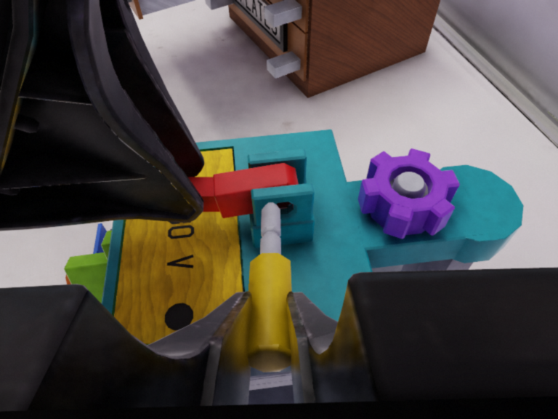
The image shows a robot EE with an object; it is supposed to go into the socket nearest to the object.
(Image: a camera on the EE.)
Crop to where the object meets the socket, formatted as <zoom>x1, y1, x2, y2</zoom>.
<zoom>210, 150, 340, 280</zoom>
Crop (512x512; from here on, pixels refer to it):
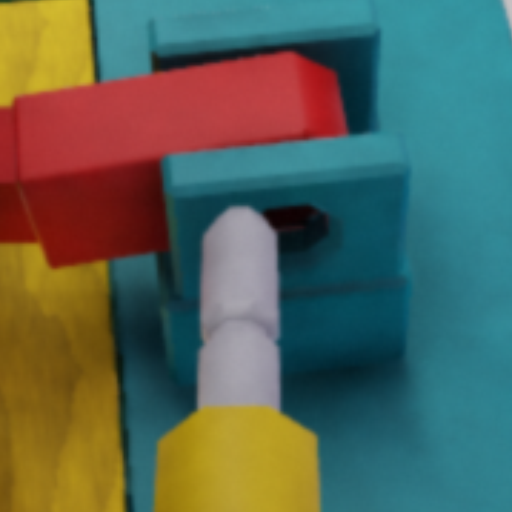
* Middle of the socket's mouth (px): (290, 237)
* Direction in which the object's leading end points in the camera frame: [-0.01, -0.66, 0.75]

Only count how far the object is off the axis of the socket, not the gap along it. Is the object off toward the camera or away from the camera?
toward the camera

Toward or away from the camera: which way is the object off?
Toward the camera

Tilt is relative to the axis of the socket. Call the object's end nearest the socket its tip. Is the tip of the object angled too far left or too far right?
Too far right

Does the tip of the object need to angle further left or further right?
Further left
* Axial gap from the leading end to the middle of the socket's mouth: 3.7 mm

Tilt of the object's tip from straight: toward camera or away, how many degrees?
Away, 13°
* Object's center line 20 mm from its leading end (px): (239, 350)
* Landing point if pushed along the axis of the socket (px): (237, 196)
